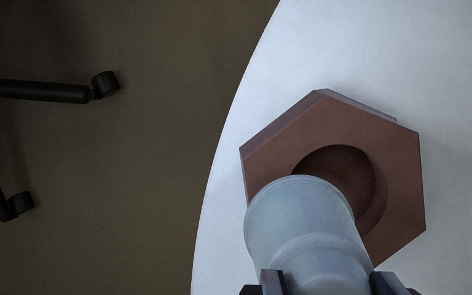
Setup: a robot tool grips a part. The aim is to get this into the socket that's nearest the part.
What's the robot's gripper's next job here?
Tilt the part's tail end 2.0 deg to the right and 3.6 deg toward the top of the picture, pivoting on its leading end. Move the part 21.9 mm to the right and 6.6 mm toward the top of the picture. Then slide it straight in.
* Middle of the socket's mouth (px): x=336, y=195
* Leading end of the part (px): x=297, y=226
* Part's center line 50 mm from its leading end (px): x=318, y=285
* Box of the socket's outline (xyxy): [285, 144, 387, 245]
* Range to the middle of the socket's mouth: 25.0 cm
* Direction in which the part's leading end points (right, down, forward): [-0.02, -0.24, 0.97]
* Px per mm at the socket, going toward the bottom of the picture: 2.1
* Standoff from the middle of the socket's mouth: 22.7 mm
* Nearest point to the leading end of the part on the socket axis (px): x=349, y=210
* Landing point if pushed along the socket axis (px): x=289, y=210
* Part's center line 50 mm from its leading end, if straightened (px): x=323, y=276
